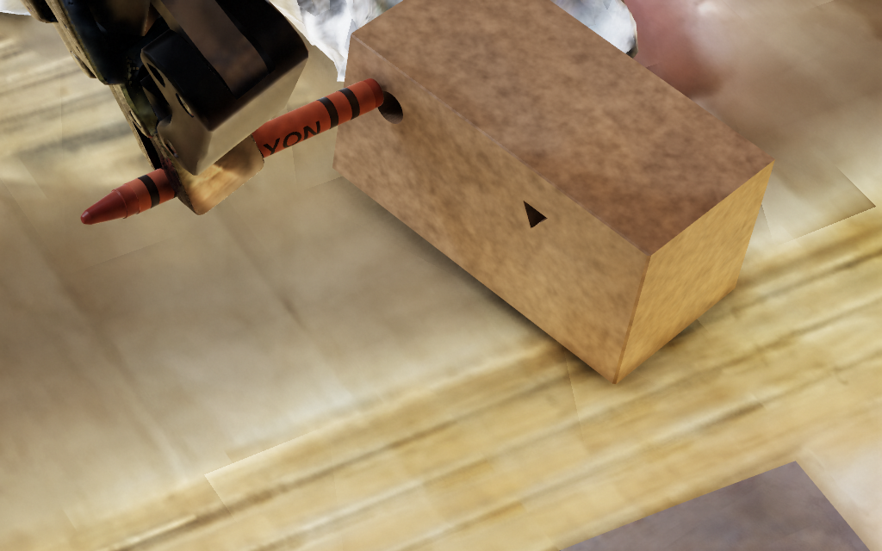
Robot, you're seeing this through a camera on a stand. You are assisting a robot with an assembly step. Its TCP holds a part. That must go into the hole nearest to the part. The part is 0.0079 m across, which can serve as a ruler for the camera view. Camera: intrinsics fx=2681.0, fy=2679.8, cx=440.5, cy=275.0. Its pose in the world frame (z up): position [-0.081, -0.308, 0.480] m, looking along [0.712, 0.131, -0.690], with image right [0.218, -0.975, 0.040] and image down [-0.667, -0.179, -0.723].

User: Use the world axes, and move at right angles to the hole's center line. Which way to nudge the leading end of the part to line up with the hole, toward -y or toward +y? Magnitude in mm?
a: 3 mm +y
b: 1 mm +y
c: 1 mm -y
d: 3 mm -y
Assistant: d

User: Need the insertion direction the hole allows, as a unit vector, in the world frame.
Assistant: [0.87, -0.49, 0.00]

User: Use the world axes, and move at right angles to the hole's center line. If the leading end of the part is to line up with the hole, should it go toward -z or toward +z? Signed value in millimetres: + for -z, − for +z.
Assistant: 4

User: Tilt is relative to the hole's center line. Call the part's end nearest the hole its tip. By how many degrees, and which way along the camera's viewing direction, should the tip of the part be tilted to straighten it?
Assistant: 6° away from the camera

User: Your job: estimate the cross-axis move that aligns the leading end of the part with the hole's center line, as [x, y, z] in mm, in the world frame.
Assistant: [-1.5, -2.7, -4.5]

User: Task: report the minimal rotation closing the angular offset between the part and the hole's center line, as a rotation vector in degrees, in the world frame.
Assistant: [0, -1, 10]
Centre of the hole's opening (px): [389, 107]
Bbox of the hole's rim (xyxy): [375, 90, 403, 123]
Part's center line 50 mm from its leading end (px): [209, 164]
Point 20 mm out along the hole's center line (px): [334, 144]
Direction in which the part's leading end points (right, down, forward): [0.79, -0.39, 0.47]
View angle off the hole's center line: 55 deg
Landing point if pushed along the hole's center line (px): [380, 88]
